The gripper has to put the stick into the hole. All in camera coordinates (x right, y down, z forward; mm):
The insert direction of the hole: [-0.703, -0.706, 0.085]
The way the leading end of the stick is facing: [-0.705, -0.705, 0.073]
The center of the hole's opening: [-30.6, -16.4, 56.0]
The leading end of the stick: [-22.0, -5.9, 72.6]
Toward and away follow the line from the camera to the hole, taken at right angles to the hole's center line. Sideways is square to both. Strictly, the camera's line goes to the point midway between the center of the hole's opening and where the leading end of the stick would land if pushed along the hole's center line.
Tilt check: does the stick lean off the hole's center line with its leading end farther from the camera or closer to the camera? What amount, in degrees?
closer, 1°
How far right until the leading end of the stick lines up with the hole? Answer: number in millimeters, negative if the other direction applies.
-2
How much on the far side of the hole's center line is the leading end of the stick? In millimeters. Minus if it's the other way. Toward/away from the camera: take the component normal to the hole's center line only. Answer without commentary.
18
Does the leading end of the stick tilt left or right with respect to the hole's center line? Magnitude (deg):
0°
